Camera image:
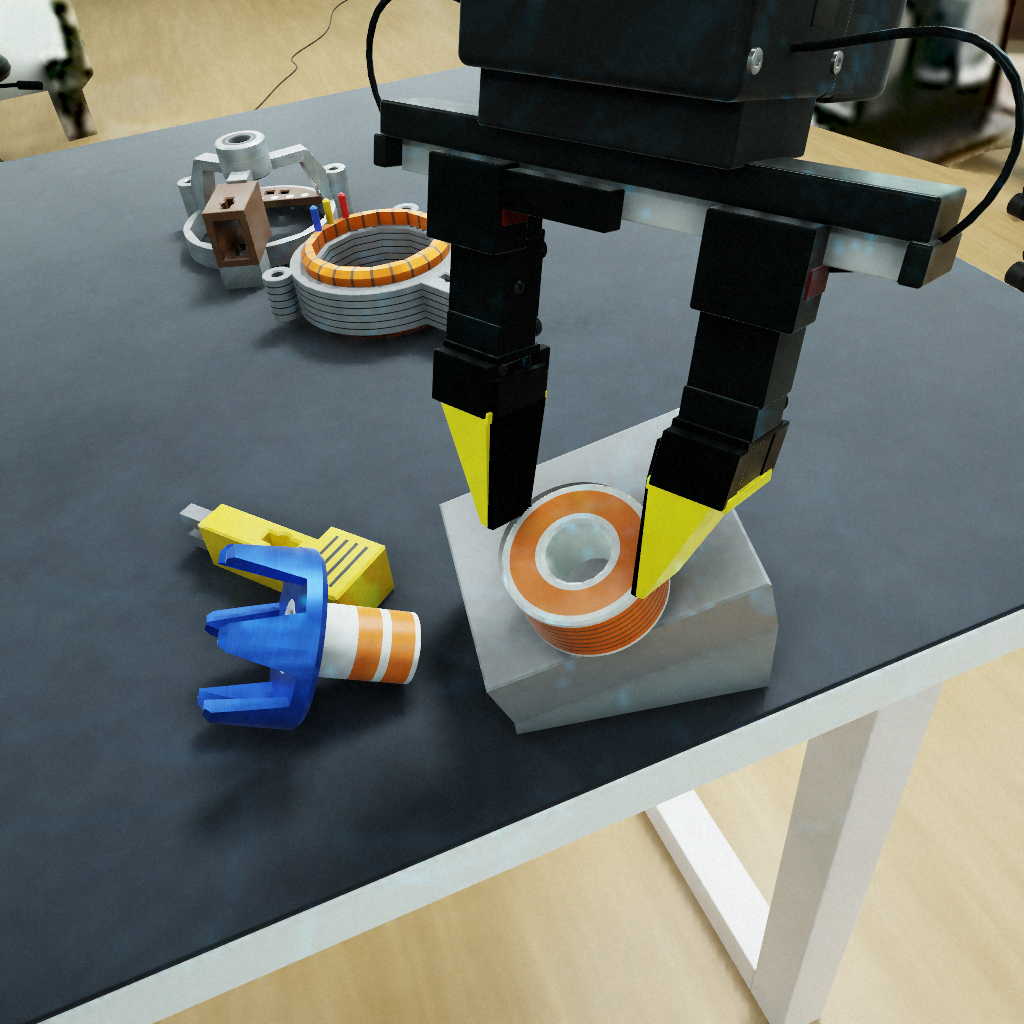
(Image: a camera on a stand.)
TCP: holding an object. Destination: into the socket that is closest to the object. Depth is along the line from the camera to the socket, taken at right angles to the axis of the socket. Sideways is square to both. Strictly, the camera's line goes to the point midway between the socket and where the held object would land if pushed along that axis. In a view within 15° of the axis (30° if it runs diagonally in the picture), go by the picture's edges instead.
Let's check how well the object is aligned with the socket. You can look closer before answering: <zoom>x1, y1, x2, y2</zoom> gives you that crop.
<zoom>400, 460, 770, 830</zoom>
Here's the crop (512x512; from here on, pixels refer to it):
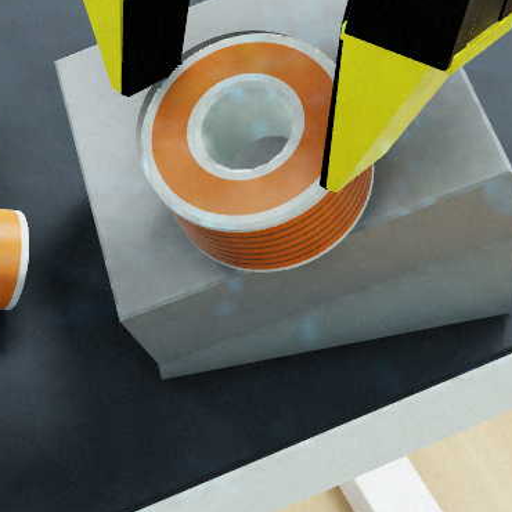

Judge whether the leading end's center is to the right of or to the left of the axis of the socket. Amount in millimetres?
right, 1 mm

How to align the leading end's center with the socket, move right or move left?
left

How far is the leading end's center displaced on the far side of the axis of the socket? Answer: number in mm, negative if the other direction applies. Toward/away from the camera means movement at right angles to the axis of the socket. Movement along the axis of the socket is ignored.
-17

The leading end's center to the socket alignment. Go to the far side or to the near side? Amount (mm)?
far side, 17 mm

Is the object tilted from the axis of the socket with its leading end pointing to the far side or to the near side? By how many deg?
far side, 1 degree

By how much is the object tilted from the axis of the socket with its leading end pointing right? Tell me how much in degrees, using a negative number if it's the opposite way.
0
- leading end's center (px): (271, 176)
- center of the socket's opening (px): (237, 121)
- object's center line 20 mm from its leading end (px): (249, 133)
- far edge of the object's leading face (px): (232, 99)
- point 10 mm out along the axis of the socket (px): (226, 98)
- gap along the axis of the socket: 2 mm
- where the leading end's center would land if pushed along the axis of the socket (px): (273, 180)
